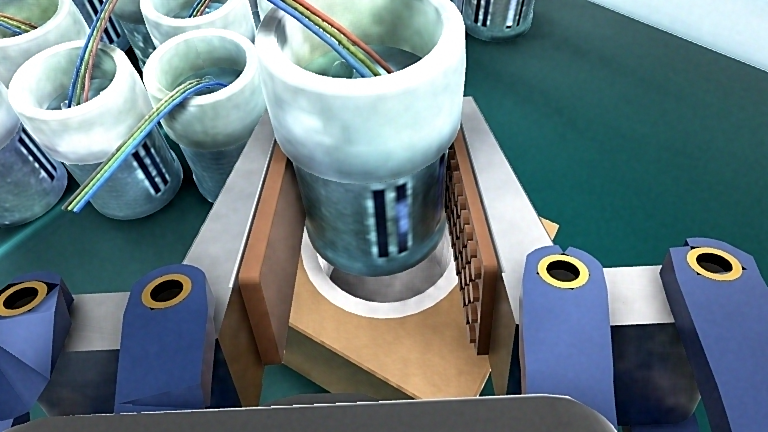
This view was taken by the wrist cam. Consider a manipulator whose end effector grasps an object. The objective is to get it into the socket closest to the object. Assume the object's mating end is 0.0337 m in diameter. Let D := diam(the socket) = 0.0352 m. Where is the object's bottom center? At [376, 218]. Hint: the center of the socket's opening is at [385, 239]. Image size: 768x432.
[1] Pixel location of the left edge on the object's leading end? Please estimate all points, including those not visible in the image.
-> [306, 222]

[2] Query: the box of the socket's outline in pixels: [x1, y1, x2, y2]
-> [316, 185, 453, 302]

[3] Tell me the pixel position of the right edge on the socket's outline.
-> [453, 237]

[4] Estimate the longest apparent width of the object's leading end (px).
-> 140 px

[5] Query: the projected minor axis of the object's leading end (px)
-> 110 px

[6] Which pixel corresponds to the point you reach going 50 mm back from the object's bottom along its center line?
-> [360, 36]

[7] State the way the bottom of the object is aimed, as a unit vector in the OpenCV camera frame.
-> [0.04, 0.62, 0.79]

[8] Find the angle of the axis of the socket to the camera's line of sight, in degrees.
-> 32°

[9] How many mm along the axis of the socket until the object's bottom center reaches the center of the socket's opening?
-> 10 mm

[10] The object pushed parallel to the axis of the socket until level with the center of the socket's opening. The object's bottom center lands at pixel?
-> [377, 239]

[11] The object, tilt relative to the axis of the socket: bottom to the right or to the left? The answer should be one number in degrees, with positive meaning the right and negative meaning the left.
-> 1

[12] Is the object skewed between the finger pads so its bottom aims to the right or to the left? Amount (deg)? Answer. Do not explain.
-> 0°

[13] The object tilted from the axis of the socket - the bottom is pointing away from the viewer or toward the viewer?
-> toward
